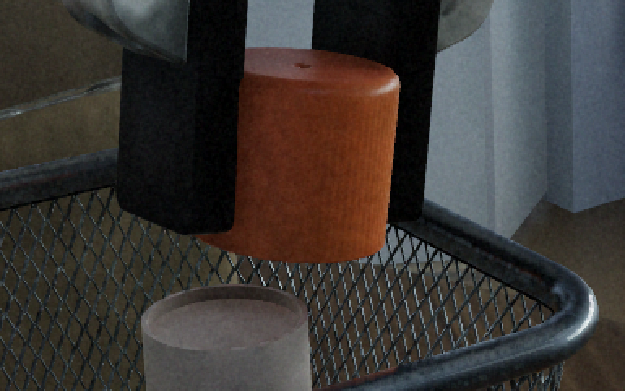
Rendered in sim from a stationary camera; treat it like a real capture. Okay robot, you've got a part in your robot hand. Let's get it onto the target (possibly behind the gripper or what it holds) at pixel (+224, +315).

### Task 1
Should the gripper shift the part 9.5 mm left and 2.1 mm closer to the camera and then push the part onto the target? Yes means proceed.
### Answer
No. Swing the part's tail end 7.7° left and 5.3° closer to the camera, pivoting on its lower end. Then make that move, and push it straight on.

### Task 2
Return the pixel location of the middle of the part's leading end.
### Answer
(286, 234)

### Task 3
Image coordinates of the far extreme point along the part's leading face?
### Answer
(282, 208)

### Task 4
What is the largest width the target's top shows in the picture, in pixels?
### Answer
167 px

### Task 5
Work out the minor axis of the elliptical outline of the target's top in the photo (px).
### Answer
67 px

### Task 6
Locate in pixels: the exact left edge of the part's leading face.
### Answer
(189, 227)

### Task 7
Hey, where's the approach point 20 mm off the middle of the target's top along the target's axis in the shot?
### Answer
(216, 184)

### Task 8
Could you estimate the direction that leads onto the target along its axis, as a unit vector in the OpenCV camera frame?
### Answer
[0.06, 0.92, 0.40]

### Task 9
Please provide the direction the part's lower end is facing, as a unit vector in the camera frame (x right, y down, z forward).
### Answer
[-0.07, 0.95, 0.31]

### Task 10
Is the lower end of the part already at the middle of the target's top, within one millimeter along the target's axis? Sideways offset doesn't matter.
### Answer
No

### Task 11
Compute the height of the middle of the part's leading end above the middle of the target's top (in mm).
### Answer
11.1 mm

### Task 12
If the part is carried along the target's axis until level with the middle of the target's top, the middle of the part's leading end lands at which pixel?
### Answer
(290, 306)

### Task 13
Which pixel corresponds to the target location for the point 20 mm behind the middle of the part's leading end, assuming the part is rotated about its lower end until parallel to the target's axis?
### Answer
(280, 99)

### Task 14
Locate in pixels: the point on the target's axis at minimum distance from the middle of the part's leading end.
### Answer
(219, 243)
